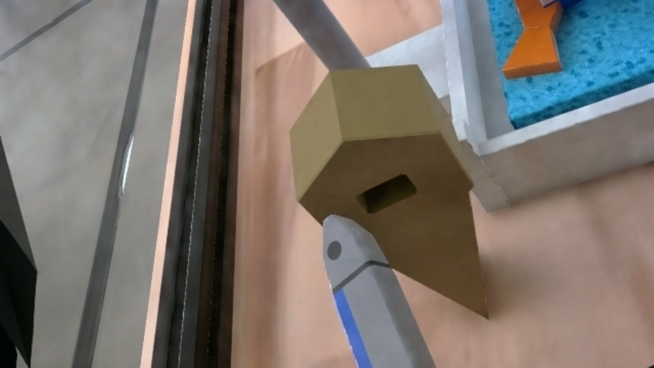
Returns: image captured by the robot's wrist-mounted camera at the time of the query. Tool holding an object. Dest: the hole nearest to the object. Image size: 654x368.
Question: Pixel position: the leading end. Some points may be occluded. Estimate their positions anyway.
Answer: x=336, y=219
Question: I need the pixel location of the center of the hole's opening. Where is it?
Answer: x=386, y=194
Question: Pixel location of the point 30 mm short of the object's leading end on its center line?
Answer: x=388, y=346
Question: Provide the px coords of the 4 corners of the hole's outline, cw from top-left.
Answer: x=353, y=196, x=404, y=172, x=419, y=192, x=369, y=215
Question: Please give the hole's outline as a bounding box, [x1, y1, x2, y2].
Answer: [353, 172, 419, 215]
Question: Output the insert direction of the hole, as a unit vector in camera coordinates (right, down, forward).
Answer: [-0.11, -0.72, 0.69]
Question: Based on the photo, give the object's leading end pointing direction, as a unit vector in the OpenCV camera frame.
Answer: [-0.31, -0.76, 0.57]
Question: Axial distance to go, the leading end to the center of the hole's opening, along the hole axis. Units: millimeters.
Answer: 7.9 mm
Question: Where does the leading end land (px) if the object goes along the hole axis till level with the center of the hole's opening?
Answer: x=332, y=192
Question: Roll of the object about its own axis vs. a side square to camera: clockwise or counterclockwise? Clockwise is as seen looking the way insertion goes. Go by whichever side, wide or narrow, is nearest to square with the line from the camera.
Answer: Counterclockwise
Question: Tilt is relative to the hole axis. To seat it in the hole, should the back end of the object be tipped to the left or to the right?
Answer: left
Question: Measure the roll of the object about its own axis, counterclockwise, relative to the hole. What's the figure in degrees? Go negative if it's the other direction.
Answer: 18
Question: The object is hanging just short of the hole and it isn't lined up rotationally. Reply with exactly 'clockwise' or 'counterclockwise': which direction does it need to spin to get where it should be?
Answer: clockwise
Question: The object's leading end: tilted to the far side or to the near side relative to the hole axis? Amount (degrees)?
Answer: Near side, 9 degrees
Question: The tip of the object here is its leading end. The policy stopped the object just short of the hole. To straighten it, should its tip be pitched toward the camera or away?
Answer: Its tip should be pitched away from the camera.
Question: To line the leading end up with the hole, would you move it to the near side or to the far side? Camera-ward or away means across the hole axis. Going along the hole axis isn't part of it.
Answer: Far side
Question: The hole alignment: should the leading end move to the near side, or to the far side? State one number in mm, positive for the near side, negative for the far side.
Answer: -3.9
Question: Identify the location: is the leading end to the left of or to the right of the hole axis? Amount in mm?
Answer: Left, 11.6 mm
